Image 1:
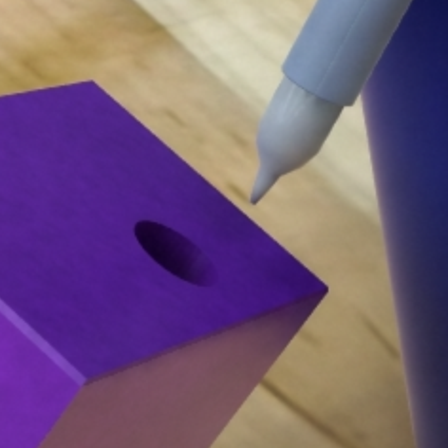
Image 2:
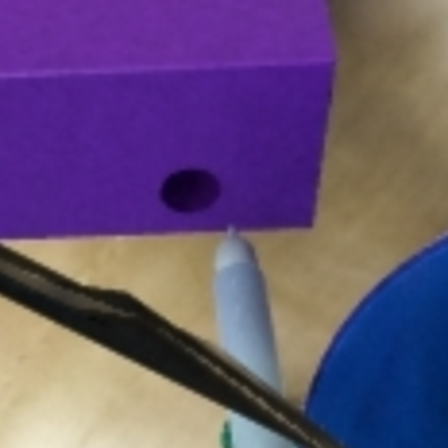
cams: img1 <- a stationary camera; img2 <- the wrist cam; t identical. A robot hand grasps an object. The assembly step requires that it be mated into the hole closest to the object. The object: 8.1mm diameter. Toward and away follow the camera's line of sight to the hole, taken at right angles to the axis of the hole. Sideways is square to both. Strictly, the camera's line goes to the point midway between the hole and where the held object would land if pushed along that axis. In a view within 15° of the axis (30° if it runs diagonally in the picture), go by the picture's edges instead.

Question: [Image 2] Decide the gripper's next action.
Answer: Tilt the object's tail end 7° away from the camera, pivoting on its leading end. Move the object 6.0 mm left and 2.3 mm toward the camera. Then guide it straight in.
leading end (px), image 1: (252, 203)
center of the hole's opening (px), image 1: (176, 253)
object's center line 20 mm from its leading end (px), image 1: (346, 33)
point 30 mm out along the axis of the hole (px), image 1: (347, 17)
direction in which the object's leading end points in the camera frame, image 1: [-0.42, 0.83, 0.36]
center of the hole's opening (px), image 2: (190, 191)
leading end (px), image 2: (231, 227)
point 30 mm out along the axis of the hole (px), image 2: (202, 329)
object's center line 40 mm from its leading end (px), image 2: (256, 401)
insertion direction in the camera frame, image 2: [0.01, -0.79, 0.61]
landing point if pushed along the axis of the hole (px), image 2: (227, 196)
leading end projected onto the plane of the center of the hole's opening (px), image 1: (214, 255)
